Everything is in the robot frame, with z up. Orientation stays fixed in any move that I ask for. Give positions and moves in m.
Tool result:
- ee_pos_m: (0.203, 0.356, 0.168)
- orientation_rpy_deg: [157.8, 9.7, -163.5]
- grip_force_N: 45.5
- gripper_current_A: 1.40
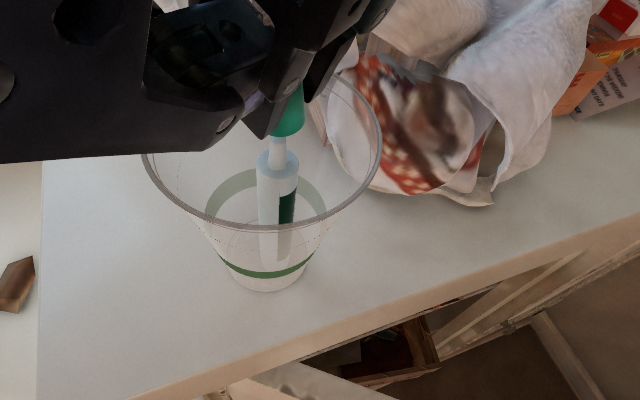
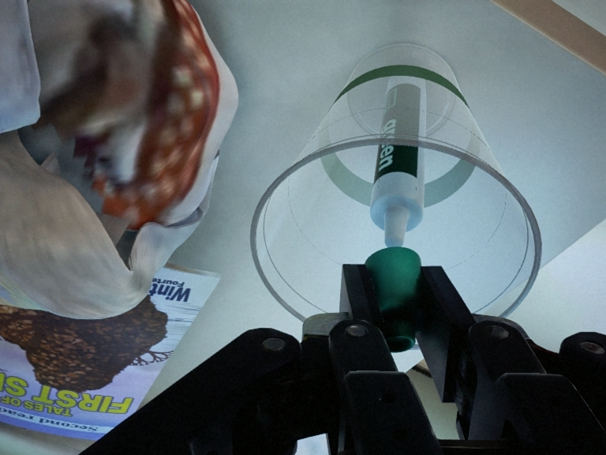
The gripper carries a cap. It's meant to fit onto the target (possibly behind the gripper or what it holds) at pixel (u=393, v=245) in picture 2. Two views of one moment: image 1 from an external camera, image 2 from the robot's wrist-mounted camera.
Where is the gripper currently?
(0.203, 0.356, 0.168)
